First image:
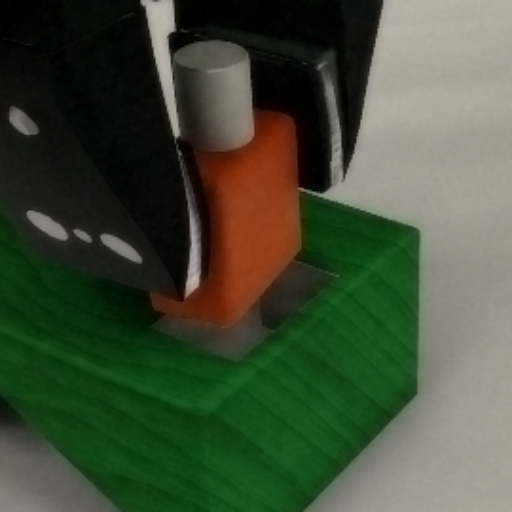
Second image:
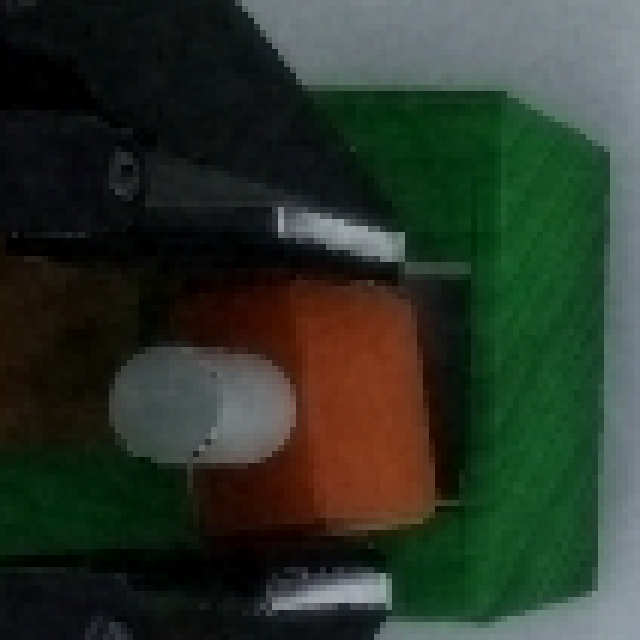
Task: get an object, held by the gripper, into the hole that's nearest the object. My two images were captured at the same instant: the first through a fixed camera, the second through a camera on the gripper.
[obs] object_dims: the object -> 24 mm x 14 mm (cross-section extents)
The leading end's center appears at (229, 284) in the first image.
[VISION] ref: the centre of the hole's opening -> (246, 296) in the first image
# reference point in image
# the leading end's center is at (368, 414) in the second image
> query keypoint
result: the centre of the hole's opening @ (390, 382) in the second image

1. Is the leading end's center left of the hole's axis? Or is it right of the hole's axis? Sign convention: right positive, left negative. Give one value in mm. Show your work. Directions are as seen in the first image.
Leading end at (229, 284), hole at (246, 296)
Gap along the axis ≈ 4.1 mm
Pushed straight in, it lands at (230, 307)
Its miss has a component of 16.5 px left
Scale that way ≈ 6.78 px/mm
Offset = 16.5 / 6.78 = 2.4 mm
Answer: -2.4
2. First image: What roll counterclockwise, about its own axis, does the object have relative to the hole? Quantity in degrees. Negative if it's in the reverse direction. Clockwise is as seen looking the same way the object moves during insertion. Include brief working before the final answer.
Across its leading end, its midline runs from (190, 275) to (269, 293)
Matched to the hole, that would run from (194, 271) to (265, 297)
So it's rolled about 10° counterclockwise
Answer: 10
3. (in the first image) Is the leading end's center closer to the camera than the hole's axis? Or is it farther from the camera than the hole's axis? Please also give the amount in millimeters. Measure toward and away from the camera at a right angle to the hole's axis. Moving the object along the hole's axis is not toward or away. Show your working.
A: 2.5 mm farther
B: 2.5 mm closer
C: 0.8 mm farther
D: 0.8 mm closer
The first image: leading end at (229, 284), hole at (246, 296)
The second image: leading end at (368, 414), hole at (390, 382)
Let g be the gap along the axis, d the offset away from the first image's camera, and s the offset to the right in the first image
s ≈ -2.4 mm
In the first image it looks 2.0 mm out along the axis: 0.83 g + 0.56 d = 2.0
In the second image it looks 3.5 mm across the axis (down is positive): -0.74 d - 0.68 s = 3.5
Solving: g = 4.1 mm, d = -2.5 mm
Answer: B
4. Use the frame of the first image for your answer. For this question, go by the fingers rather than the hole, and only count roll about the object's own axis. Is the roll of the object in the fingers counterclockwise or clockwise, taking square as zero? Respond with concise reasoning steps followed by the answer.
Across its leading end, its midline runs from (190, 275) to (269, 293)
Square in the fingers, that would run from (194, 271) to (265, 297)
So it's rolled about 10° counterclockwise
Answer: counterclockwise
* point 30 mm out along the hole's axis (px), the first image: (234, 115)
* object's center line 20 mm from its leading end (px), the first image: (219, 163)
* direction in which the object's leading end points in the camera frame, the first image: [0.00, 0.84, 0.55]
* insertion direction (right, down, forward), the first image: [-0.01, 0.83, 0.55]
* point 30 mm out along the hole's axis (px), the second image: (237, 369)
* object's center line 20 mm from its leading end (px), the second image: (267, 409)
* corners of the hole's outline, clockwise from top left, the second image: (318, 255), (469, 259), (461, 509), (310, 504)
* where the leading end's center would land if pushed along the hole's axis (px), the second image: (386, 415)
